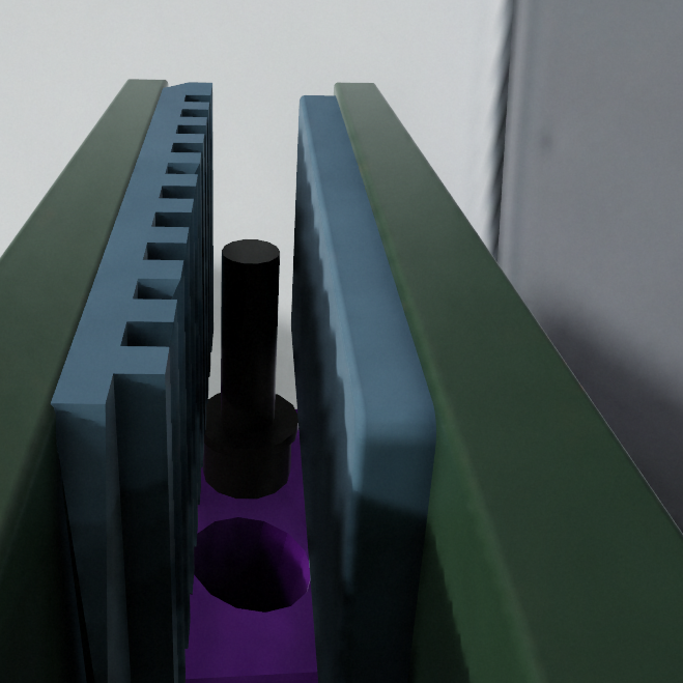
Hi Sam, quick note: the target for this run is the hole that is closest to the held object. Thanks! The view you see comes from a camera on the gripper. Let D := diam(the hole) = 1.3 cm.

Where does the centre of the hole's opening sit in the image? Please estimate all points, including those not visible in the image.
(251, 561)

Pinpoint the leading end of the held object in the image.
(246, 469)

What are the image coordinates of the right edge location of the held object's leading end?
(290, 475)

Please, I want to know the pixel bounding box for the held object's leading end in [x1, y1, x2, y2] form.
[203, 442, 289, 498]

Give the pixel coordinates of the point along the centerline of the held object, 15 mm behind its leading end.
(249, 332)

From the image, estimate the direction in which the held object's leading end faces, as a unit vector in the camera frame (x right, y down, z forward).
[-0.02, 0.92, 0.40]

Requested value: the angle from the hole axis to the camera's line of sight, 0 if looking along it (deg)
47

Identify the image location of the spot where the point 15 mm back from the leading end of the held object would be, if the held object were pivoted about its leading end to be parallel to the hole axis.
(279, 335)

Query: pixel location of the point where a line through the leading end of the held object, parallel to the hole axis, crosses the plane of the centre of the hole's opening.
(220, 577)

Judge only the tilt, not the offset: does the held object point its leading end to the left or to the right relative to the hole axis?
right

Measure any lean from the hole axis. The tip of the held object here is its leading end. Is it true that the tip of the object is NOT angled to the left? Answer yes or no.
yes

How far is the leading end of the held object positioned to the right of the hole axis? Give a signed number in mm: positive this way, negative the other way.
-2.7

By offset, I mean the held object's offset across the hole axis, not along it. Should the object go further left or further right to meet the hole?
right

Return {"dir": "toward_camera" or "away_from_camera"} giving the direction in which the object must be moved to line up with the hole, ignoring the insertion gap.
{"dir": "away_from_camera"}

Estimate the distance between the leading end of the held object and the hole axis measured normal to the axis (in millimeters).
4.2
